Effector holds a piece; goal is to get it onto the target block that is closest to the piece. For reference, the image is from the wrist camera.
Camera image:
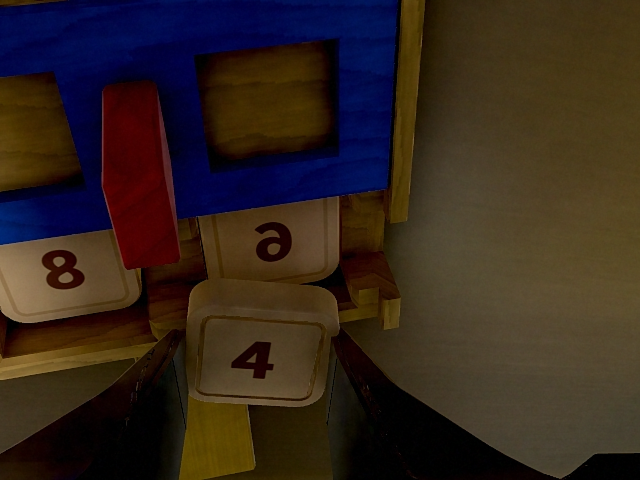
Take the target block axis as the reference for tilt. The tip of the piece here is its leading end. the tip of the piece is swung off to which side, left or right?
right

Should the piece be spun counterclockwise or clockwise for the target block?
Counterclockwise

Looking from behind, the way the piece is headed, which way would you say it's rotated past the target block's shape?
Clockwise.

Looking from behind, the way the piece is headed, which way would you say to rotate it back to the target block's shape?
Counterclockwise.

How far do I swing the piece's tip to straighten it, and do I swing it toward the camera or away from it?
3°, toward the camera

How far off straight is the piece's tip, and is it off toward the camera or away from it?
3°, away from the camera

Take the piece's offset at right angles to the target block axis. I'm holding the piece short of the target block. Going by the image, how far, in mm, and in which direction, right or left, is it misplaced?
6.4 mm, left

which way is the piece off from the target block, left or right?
left

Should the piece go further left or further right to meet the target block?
right

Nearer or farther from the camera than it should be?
farther
